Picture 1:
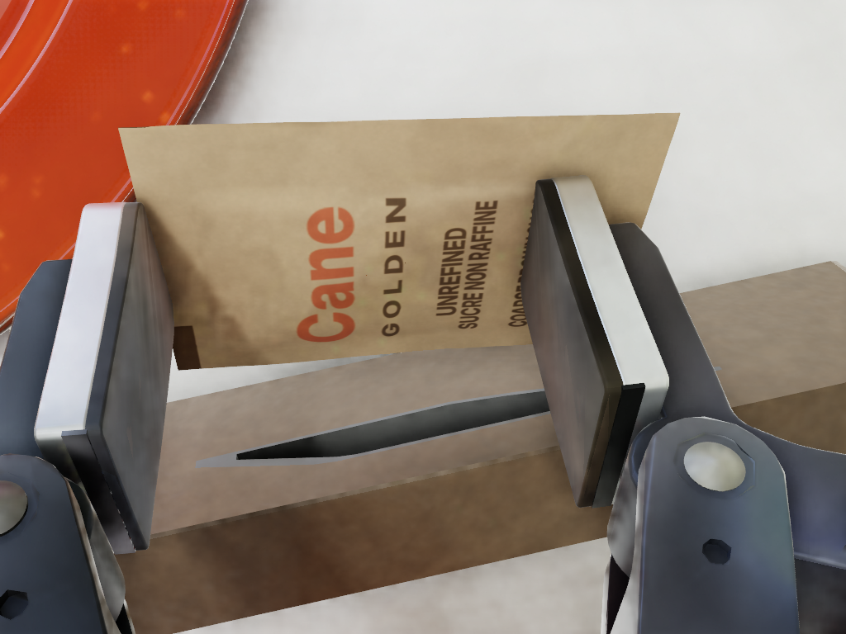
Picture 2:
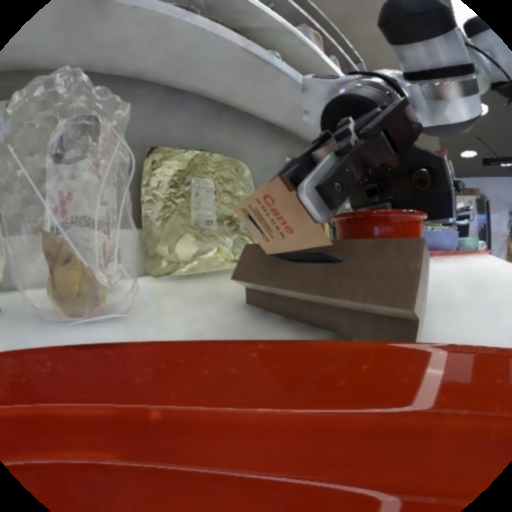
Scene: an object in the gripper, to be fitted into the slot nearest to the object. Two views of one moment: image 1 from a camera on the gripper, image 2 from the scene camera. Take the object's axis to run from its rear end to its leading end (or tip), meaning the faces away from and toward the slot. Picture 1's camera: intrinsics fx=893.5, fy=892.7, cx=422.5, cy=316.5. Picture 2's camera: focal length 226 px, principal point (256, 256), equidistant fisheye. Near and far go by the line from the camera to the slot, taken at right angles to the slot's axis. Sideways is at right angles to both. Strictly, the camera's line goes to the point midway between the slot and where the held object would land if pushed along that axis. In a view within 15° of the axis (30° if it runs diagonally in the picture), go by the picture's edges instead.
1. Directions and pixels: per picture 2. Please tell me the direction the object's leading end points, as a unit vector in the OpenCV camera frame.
[0.61, 0.75, 0.26]

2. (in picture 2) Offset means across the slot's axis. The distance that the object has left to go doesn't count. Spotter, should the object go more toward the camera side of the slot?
No

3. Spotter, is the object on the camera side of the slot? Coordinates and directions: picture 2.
Yes

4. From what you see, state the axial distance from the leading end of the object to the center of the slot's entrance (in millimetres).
12

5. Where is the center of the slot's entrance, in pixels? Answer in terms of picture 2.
(299, 257)

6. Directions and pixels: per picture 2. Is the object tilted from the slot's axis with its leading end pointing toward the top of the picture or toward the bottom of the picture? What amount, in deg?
16° down

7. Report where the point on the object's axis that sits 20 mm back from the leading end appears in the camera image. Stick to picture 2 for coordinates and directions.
(274, 224)

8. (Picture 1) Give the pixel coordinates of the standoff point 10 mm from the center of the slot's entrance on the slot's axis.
(447, 362)

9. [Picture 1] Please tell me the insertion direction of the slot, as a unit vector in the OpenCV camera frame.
[0.17, 0.87, 0.47]

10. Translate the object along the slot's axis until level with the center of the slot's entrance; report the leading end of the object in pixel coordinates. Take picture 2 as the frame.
(306, 259)

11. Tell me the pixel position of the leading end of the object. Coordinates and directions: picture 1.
(398, 353)

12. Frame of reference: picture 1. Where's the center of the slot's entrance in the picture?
(457, 416)

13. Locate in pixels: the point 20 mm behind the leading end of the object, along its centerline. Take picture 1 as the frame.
(402, 258)

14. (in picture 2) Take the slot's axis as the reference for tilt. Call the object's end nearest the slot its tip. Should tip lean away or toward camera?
away

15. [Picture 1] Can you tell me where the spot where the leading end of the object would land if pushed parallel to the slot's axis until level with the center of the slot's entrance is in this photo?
(412, 421)

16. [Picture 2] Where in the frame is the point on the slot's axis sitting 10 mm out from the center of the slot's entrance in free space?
(289, 250)

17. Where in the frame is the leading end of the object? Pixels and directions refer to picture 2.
(294, 250)

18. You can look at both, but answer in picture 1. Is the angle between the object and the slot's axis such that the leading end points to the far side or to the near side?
far side

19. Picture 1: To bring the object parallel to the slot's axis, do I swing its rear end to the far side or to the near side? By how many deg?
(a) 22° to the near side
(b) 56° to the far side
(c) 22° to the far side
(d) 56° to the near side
c
